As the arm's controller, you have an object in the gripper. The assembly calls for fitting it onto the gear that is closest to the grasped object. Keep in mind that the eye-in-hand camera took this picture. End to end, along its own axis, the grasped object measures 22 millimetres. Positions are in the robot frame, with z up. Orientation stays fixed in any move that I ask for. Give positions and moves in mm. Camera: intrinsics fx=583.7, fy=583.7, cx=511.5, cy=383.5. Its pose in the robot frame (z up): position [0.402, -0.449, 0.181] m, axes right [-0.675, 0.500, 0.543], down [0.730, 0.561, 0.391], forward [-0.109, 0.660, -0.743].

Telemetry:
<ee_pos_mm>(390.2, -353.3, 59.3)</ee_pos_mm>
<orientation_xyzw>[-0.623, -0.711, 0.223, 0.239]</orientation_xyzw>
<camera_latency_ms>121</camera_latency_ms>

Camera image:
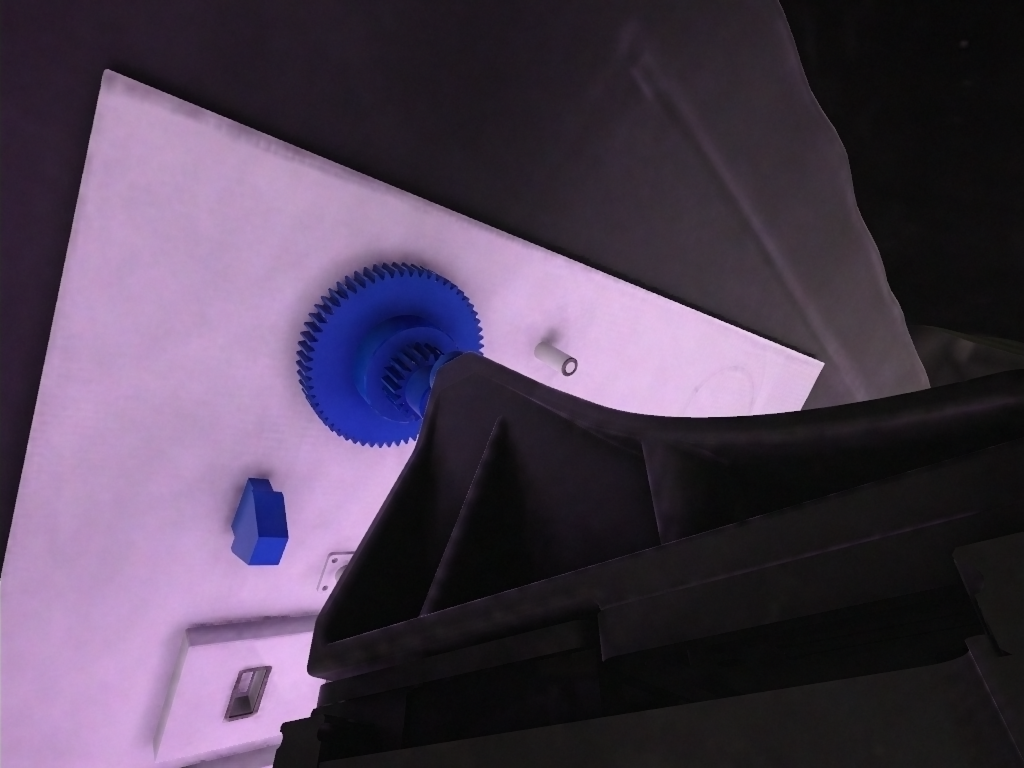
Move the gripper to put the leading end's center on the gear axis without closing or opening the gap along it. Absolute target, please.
(397.3, -347.0, 59.3)

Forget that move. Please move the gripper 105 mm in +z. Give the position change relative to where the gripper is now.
(0.0, 0.0, 105.0)
